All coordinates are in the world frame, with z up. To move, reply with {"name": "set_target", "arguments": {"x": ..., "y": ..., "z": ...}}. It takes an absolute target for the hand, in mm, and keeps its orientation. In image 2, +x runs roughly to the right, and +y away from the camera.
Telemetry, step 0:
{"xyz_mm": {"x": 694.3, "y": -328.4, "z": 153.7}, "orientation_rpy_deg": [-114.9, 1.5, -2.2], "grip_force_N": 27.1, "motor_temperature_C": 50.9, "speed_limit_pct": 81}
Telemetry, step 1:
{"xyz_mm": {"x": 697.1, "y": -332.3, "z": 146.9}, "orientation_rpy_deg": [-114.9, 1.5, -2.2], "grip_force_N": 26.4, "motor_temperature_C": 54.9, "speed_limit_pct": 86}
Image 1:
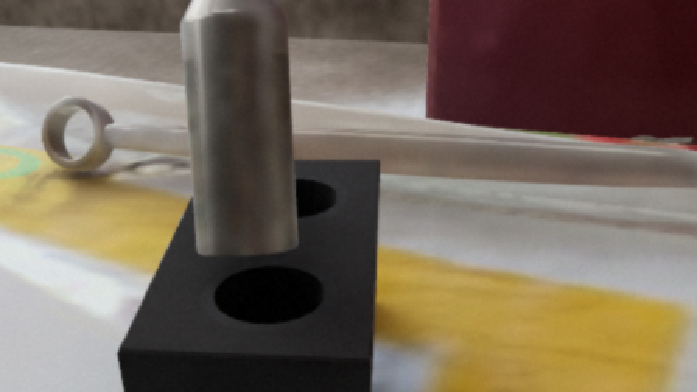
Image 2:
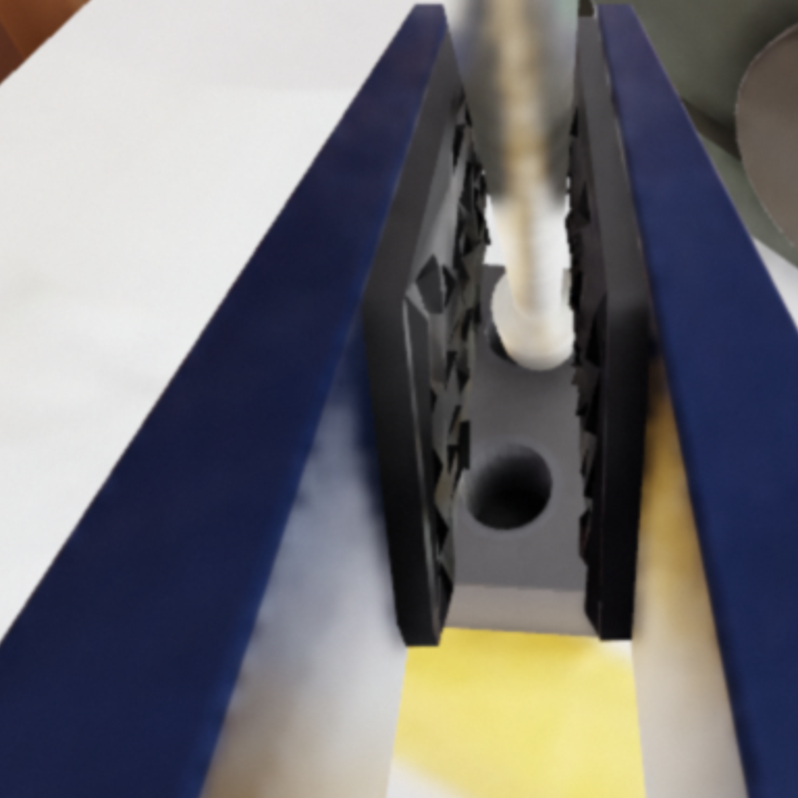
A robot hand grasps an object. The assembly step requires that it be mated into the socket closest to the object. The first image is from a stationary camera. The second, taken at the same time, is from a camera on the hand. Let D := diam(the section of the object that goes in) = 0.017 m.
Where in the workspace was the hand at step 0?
{"x": 694.3, "y": -328.4, "z": 153.7}
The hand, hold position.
{"name": "set_target", "arguments": {"x": 697.1, "y": -332.3, "z": 146.9}}
